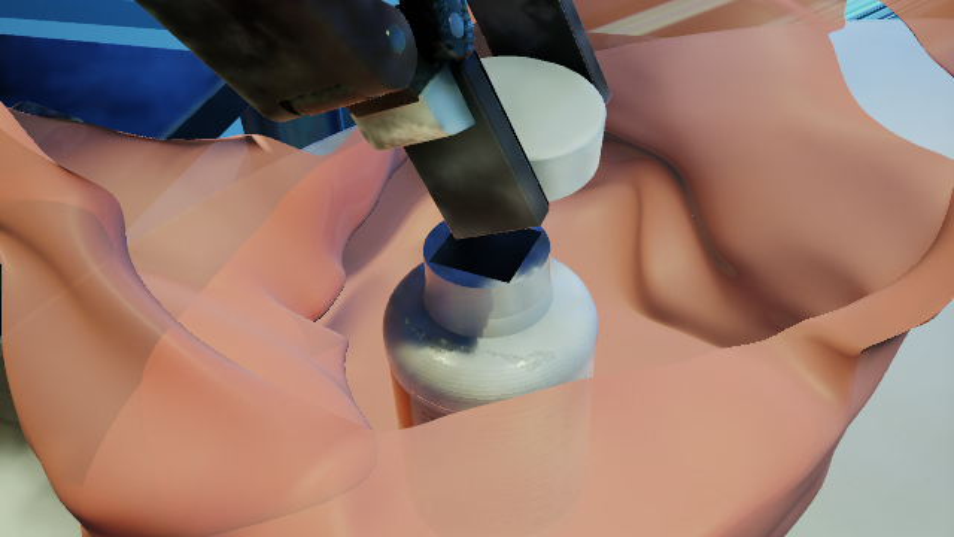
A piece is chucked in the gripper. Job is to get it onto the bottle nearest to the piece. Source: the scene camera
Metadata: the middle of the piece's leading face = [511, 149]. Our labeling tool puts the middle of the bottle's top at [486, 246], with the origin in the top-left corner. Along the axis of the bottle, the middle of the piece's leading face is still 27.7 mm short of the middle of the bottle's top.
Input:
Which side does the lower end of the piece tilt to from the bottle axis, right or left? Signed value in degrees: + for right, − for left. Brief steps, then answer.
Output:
Lower end at [511, 149]
10 mm back along its center line: [514, 111]
If it were straight, that would be at [510, 109]
The difference has a component of 3.4 px right
At about 4.62 px/mm, that's 3.4 / 4.62 = 0.7 mm
Its tail end leans asin(0.7 / 10) = 4° that way, so its lower end points left
So: -4
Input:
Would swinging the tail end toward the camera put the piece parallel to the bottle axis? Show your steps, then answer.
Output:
Lower end at [511, 149]
10 mm back along its center line: [514, 111]
If it were straight, that would be at [510, 109]
The difference has a component of 1.6 px toward the camera
At about 2.35 px/mm, that's 1.6 / 2.35 = 0.7 mm
Its tail end leans asin(0.7 / 10) = 4° that way, so its lower end points away from the camera
So: No
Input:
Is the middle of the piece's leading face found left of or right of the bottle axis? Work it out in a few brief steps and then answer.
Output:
Lower end at [511, 149], bottle at [486, 246]
Gap along the axis ≈ 27.7 mm
Pushed straight on, it lands at [513, 246]
Its miss has a component of 26.8 px right
Scale that way ≈ 4.11 px/mm
Offset = 26.8 / 4.11 = 6.5 mm
So: Right
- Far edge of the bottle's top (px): [485, 208]
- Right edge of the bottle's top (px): [550, 244]
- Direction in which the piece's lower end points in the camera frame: [-0.03, 0.72, 0.69]
